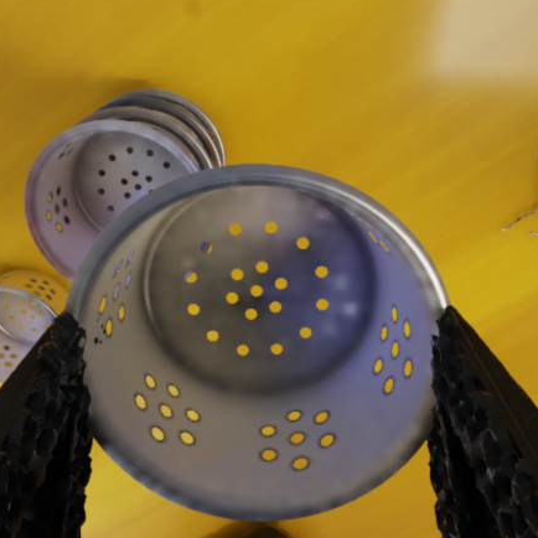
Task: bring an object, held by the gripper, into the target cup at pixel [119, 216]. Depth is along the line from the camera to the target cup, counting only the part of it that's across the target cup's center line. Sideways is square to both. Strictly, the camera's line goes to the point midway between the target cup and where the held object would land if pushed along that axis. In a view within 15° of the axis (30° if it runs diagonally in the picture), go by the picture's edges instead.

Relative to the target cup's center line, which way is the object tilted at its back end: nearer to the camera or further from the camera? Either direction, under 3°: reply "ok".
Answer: Nearer
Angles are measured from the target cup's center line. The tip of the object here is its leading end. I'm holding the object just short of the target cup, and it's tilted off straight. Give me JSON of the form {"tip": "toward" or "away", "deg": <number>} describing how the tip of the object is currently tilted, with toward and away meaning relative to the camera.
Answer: {"tip": "away", "deg": 8}
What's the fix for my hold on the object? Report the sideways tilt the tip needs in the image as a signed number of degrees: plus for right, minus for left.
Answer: -3°
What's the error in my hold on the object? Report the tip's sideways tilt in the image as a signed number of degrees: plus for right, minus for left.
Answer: 3°
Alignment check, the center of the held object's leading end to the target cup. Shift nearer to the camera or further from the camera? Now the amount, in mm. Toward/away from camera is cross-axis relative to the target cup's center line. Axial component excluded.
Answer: Further, 27.1 mm
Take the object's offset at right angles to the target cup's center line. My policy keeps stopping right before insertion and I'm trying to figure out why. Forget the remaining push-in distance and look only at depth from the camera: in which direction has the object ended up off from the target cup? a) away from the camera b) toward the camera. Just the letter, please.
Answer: b
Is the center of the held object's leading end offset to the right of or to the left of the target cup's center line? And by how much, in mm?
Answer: Right, 47.1 mm
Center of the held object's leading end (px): [256, 290]
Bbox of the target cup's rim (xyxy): [33, 129, 204, 292]
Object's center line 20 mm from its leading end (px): [255, 324]
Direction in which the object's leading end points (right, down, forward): [0.05, -0.26, 0.96]
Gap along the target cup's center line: 69.5 mm
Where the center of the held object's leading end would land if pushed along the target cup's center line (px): [258, 197]
